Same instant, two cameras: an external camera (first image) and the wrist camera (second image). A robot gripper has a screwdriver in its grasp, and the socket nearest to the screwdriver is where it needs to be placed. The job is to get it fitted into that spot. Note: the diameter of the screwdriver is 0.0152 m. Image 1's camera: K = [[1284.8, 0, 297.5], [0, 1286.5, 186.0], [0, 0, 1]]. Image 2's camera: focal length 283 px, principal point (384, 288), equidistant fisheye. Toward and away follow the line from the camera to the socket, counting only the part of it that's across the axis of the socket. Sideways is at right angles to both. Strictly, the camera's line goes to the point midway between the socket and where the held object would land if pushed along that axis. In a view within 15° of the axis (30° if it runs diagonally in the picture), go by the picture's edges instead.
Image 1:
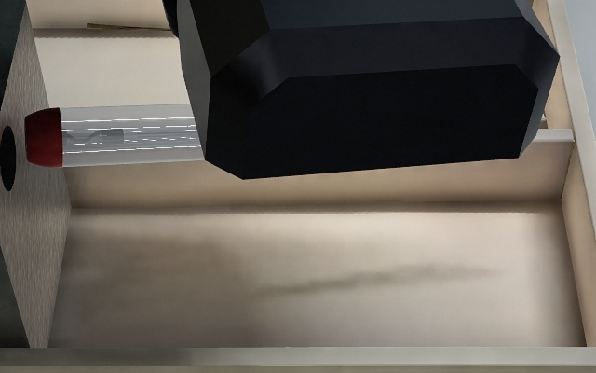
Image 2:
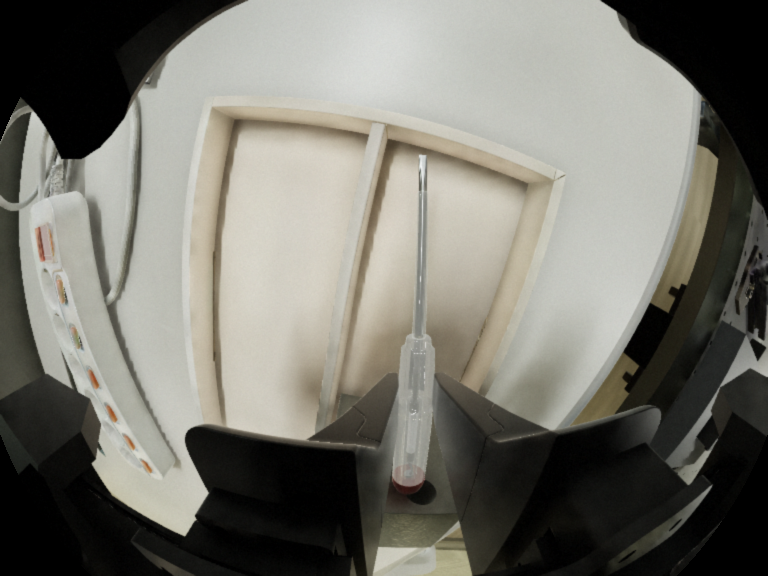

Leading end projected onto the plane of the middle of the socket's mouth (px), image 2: (405, 489)
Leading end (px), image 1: (25, 139)
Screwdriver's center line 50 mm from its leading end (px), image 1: (221, 130)

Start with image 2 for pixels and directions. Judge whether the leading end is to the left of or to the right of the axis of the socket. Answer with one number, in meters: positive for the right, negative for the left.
-0.0070

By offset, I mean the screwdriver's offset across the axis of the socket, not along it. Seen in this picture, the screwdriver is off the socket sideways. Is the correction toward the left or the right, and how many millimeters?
Toward the right, 7.0 mm
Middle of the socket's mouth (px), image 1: (8, 158)
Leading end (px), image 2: (407, 486)
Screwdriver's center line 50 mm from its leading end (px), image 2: (414, 403)
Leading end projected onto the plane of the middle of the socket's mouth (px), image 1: (13, 139)

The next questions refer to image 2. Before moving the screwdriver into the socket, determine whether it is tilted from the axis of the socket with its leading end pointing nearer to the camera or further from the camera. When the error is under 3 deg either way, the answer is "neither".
neither
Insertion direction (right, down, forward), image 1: [-1.00, 0.01, 0.02]
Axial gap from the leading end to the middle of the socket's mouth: 0.0030 m

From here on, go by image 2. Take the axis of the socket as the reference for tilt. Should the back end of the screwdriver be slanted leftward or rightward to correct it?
It should be slanted rightward.
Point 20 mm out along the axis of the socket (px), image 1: (89, 157)
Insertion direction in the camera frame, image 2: [-0.23, 0.92, 0.31]
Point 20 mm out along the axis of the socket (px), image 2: (434, 469)
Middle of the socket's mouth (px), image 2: (420, 491)

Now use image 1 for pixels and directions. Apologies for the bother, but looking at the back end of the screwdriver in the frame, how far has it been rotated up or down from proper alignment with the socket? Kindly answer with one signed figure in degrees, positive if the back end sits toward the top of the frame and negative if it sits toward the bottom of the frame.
+2°

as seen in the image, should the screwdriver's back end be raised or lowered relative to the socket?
it should be lowered.
